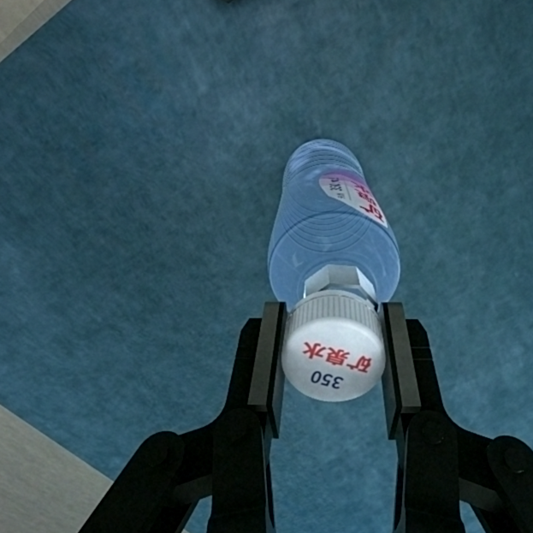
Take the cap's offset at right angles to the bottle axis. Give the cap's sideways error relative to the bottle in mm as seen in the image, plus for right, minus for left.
-3.1 mm

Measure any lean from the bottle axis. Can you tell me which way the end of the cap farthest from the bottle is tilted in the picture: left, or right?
Left

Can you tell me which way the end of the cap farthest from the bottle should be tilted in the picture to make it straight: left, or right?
Right

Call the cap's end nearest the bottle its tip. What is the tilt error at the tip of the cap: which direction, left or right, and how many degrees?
Right, 3°

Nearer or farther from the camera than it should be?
farther

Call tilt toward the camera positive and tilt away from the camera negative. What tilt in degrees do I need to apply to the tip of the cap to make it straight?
+2°

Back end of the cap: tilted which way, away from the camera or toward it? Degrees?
Toward the camera, 2°

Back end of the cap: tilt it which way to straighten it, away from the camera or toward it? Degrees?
Away from the camera, 2°
